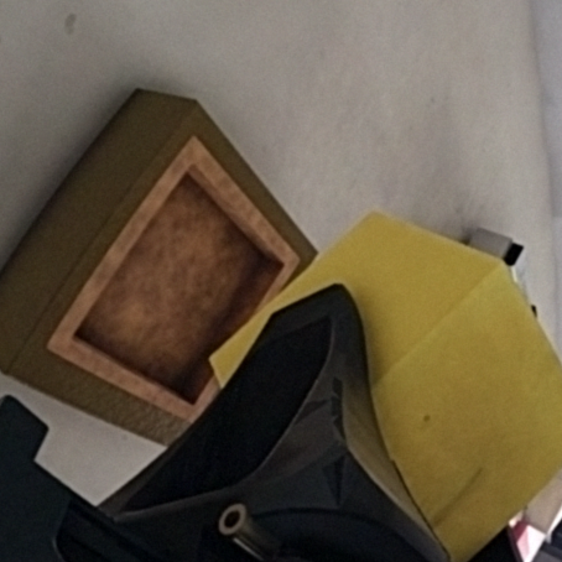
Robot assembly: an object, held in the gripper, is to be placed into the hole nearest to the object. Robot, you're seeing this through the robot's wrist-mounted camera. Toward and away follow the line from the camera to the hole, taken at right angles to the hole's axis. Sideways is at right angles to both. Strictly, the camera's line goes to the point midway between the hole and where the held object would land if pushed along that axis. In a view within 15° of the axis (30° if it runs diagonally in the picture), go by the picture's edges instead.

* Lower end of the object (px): [353, 354]
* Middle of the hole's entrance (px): [190, 296]
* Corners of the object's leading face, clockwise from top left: [207, 357], [373, 208], [473, 350], [336, 477]
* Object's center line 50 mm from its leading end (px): [442, 439]
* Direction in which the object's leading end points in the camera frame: [-0.40, -0.27, 0.88]
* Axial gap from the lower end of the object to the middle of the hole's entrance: 51 mm
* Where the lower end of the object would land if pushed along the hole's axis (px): [235, 292]
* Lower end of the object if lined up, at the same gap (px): [310, 365]
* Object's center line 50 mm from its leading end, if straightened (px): [507, 431]
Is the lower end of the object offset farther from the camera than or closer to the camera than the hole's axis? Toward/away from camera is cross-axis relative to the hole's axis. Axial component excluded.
Farther
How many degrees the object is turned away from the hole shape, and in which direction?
7° clockwise
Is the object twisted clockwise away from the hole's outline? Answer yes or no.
Yes
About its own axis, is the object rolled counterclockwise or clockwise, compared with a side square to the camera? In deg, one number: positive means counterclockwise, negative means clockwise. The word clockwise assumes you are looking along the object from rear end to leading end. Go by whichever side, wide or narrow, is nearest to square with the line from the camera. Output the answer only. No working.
-4
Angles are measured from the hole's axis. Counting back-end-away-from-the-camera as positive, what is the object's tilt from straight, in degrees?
-29 degrees
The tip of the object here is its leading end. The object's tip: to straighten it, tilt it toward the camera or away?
Toward, by 29°.
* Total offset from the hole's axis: 19 mm
